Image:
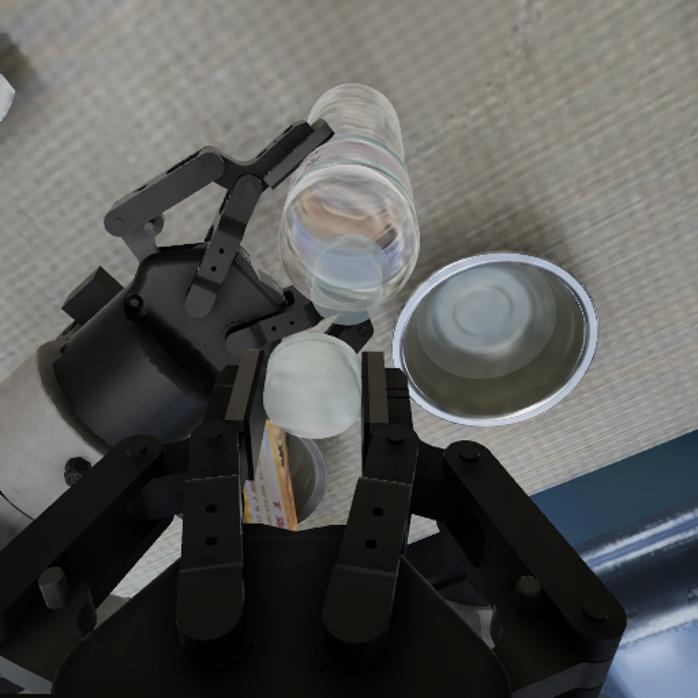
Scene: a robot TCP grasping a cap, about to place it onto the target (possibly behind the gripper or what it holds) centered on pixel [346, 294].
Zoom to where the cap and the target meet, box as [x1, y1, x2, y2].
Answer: [220, 230, 480, 490]
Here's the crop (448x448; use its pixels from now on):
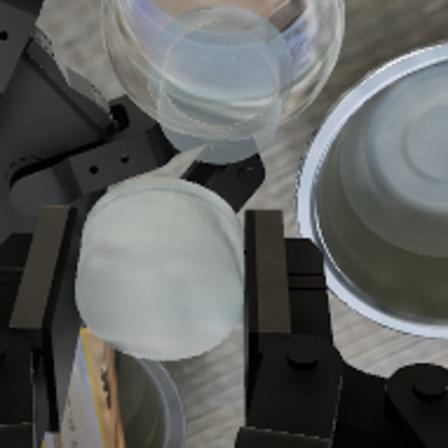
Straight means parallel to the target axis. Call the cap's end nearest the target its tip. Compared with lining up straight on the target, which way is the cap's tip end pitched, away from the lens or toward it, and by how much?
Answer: Toward the lens, 5°
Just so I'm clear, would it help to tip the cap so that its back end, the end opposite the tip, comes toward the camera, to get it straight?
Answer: Yes
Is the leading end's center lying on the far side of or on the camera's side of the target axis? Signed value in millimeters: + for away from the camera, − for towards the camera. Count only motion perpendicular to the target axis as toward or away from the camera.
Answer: 12
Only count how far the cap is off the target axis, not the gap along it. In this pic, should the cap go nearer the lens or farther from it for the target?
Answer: Nearer
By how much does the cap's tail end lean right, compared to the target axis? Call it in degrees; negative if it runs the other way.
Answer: -1
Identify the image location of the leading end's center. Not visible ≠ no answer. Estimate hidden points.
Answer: (164, 243)
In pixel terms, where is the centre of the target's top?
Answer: (219, 111)
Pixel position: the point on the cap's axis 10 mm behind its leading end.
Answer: (160, 279)
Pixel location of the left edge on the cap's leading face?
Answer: (81, 238)
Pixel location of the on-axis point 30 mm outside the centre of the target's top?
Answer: (216, 190)
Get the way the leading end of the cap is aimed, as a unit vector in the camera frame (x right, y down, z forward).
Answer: [0.03, -0.61, 0.79]
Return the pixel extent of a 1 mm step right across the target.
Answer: 4.9
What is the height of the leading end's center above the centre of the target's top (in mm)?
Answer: 31
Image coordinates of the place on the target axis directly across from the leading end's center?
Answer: (216, 192)
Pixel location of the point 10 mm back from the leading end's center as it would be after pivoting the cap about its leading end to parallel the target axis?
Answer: (161, 275)
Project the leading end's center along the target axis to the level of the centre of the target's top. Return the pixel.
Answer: (171, 159)
